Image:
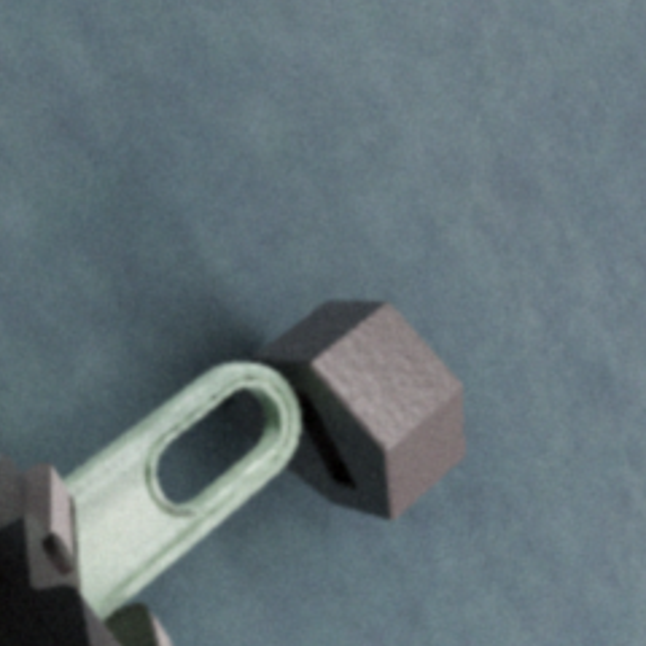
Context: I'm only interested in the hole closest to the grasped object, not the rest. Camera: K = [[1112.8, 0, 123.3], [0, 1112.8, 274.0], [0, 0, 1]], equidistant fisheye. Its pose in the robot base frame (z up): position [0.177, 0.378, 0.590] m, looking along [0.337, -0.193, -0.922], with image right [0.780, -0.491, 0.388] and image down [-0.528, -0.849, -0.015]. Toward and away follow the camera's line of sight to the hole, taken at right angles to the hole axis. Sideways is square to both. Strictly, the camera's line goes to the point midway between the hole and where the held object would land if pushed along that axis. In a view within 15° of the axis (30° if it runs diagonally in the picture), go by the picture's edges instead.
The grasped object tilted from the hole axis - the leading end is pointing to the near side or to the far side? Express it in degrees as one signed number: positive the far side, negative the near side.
1.1
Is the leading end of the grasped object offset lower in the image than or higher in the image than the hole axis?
higher
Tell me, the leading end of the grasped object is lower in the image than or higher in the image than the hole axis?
higher
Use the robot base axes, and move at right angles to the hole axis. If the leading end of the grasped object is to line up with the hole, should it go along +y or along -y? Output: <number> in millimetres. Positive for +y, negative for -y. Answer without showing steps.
-12.1
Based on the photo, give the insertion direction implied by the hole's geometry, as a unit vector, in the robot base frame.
[1.00, 0.00, 0.00]
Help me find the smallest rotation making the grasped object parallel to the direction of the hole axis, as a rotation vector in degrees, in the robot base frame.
[0, -2, -1]
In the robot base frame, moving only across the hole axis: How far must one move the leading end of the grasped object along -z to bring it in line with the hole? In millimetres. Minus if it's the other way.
0.1
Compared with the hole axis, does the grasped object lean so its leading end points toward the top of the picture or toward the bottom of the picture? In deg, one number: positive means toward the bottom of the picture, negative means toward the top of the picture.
-1.4
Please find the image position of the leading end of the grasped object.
(284, 388)
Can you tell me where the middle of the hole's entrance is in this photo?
(321, 439)
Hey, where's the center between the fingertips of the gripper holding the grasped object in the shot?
(50, 598)
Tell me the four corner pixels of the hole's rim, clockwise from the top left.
(283, 388), (306, 391), (358, 489), (335, 483)
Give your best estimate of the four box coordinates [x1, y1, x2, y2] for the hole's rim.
[283, 388, 358, 489]
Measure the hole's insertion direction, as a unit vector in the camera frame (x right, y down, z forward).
[0.78, -0.53, 0.34]
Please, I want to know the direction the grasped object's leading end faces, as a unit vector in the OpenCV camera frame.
[0.76, -0.54, 0.36]
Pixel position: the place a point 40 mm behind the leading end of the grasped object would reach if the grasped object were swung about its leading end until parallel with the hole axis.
(100, 528)
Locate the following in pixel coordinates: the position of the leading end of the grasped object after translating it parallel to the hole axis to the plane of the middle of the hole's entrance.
(290, 382)
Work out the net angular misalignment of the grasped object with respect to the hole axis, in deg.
1.8 degrees
